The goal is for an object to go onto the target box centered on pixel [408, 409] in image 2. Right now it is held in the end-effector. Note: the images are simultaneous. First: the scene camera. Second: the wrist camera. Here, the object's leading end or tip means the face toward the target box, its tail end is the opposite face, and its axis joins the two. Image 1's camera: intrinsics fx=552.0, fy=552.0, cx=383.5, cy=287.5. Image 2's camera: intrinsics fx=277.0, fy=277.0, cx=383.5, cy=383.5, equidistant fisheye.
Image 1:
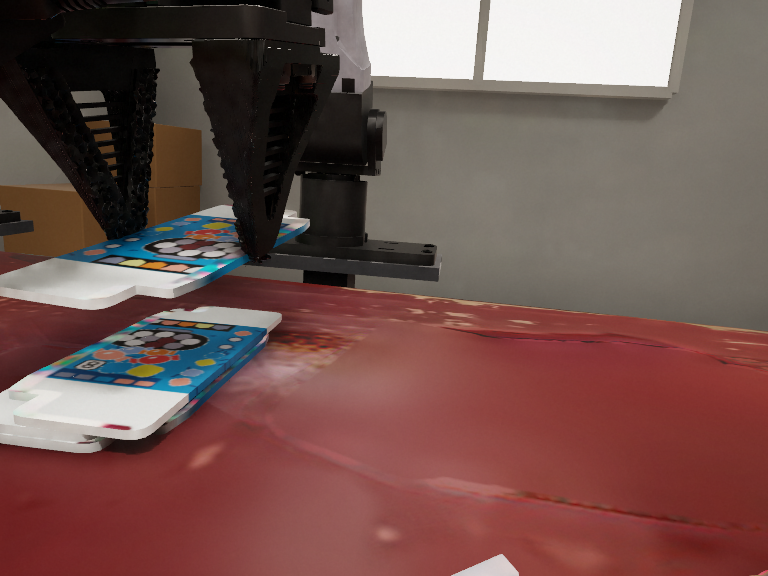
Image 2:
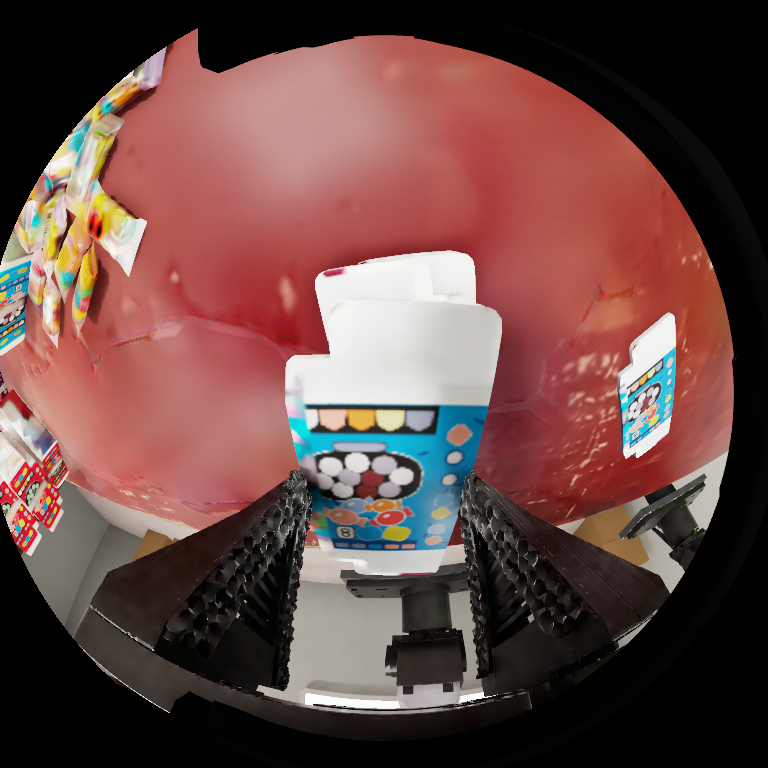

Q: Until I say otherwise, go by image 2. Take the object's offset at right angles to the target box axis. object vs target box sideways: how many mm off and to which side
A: 11 mm, left

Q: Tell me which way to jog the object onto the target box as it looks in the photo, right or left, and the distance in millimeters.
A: Right, 11 millimeters

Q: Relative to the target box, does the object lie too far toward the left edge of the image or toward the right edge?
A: It lies too far toward the left edge.

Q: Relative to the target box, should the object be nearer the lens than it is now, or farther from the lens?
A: Nearer

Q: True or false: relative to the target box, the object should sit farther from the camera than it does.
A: False

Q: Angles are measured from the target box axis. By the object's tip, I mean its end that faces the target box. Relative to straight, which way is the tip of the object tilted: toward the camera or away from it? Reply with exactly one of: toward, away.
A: away

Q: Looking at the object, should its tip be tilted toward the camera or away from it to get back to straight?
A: toward

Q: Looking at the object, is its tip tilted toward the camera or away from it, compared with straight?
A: away

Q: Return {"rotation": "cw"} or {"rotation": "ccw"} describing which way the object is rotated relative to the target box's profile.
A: {"rotation": "cw"}

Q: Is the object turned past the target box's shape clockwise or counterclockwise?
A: clockwise
